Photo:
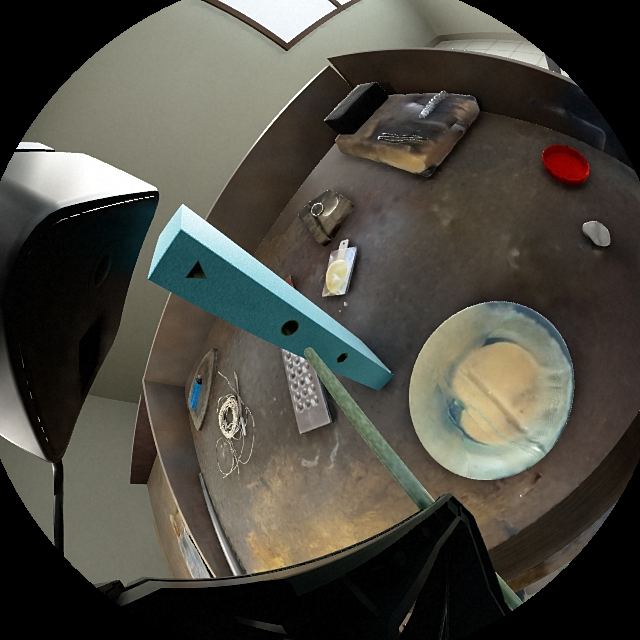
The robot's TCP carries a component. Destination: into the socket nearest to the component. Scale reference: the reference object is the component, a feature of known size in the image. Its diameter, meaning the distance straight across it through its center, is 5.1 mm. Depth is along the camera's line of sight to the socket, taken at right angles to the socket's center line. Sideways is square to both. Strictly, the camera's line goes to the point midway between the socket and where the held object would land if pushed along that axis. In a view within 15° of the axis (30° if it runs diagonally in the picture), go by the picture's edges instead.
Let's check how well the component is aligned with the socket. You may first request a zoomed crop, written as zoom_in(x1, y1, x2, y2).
zoom_in(250, 300, 360, 410)
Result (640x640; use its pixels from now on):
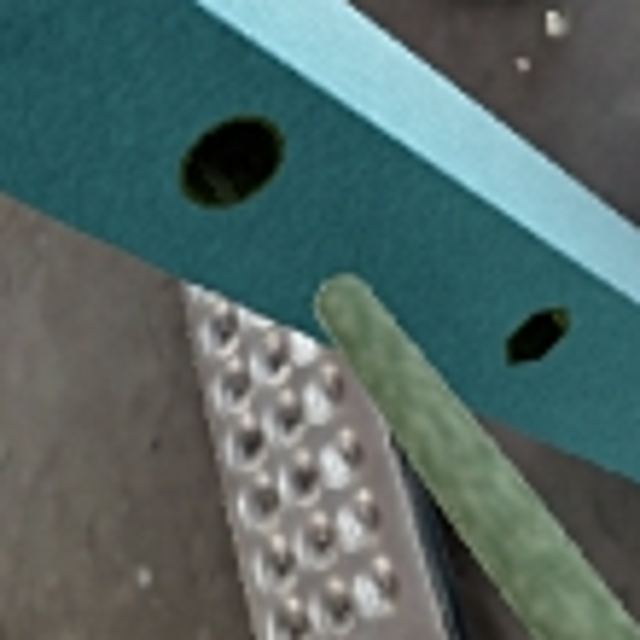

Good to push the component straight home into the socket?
No. Swing the component's back end 3° towards the camera, pivoting on its leading end. Shift the component 2 mm towards the camera. Then push it straight in.
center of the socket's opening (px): (232, 162)
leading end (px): (331, 287)
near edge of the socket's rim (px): (211, 132)
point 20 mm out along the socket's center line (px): (357, 343)
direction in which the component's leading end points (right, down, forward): [-0.51, -0.59, 0.63]
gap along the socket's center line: 13 mm
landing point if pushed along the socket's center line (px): (250, 172)
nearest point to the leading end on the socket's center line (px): (312, 278)
